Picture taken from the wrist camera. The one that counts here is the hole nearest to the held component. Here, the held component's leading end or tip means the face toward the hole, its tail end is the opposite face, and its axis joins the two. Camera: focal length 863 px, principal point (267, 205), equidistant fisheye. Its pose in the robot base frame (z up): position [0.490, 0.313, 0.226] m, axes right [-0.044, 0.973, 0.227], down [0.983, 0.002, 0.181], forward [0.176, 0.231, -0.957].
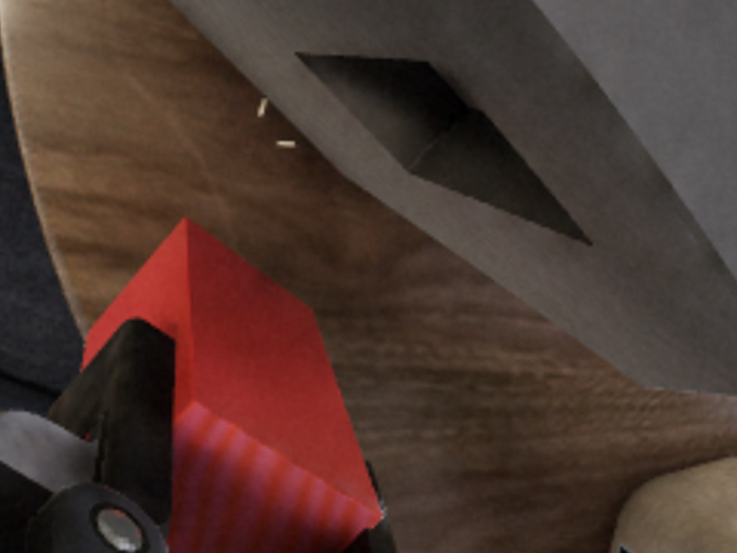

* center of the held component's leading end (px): (269, 342)
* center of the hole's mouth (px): (420, 132)
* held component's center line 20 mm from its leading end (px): (184, 434)
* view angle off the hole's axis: 78 deg
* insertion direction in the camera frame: [0.69, -0.73, 0.03]
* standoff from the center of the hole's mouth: 38 mm
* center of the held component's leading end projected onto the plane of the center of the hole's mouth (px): (446, 153)
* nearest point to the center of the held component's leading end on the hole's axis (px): (245, 318)
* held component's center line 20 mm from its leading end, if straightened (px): (175, 440)
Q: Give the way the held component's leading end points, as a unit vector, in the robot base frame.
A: [-0.79, 0.58, 0.19]
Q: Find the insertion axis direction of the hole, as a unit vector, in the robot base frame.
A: [-0.74, 0.67, 0.00]
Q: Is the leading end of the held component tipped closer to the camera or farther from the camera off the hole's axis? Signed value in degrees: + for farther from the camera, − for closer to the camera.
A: -12
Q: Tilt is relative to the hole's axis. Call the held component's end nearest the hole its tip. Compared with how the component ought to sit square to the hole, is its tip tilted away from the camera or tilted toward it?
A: Toward it
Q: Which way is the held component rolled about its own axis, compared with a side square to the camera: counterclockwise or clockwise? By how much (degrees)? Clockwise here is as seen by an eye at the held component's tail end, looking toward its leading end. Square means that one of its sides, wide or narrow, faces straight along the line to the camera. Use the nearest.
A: clockwise, 23 deg
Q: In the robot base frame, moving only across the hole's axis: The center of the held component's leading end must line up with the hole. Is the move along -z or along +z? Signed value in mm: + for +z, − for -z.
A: -3
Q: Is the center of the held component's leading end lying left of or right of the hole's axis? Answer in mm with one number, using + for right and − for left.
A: 5
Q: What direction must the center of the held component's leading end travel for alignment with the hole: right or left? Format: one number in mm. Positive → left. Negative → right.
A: 5
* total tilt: 12 deg
